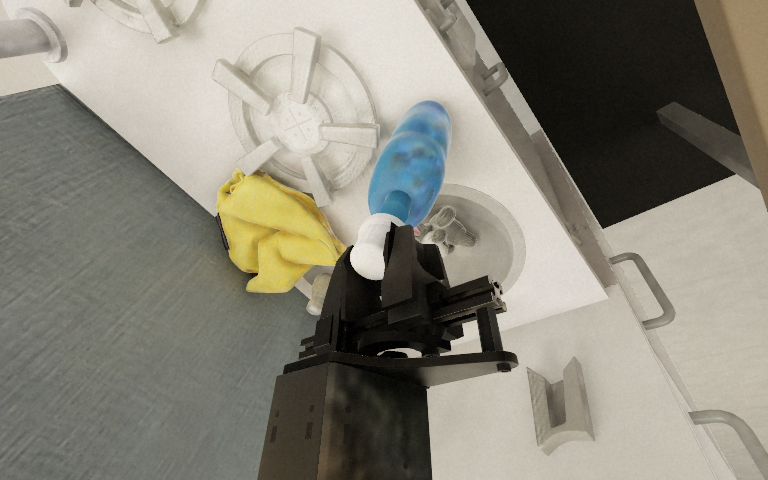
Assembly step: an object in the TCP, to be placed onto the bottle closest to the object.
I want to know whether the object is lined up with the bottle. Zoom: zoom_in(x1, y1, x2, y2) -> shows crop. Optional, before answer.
zoom_in(330, 180, 440, 290)
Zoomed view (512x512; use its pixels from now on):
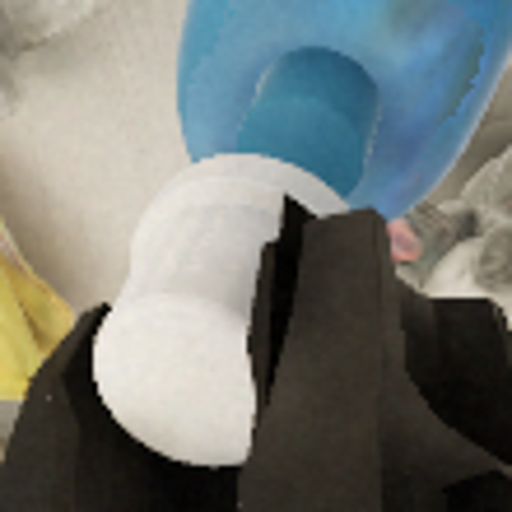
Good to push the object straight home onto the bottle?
Not yet. Swing the object's rear end 5 degrees right, pivoting on its leading end. Then push it straight on.
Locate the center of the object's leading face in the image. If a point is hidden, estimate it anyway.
(259, 258)
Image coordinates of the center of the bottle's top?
(299, 155)
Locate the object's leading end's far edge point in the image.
(226, 344)
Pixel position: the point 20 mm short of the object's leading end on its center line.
(200, 366)
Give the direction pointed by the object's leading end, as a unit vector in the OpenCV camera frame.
[0.29, -0.53, 0.80]
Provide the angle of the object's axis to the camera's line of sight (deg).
36 degrees
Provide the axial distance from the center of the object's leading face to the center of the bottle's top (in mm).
20 mm
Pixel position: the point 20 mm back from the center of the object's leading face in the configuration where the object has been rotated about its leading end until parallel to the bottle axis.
(214, 376)
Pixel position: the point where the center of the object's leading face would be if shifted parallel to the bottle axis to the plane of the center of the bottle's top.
(296, 159)
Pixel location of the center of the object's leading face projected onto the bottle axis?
(262, 254)
